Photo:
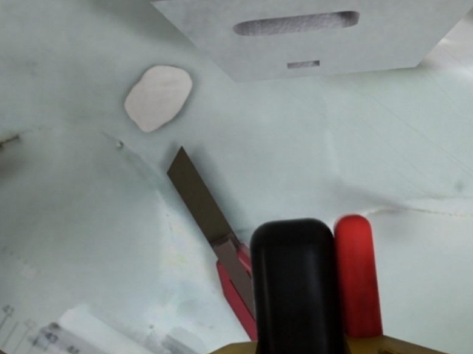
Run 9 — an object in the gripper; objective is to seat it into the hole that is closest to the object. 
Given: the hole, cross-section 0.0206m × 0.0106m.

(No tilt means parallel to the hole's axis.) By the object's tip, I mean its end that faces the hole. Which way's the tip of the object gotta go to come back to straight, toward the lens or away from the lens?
Toward

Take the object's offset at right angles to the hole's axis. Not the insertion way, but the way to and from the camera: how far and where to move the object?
3.1 mm closer to the camera
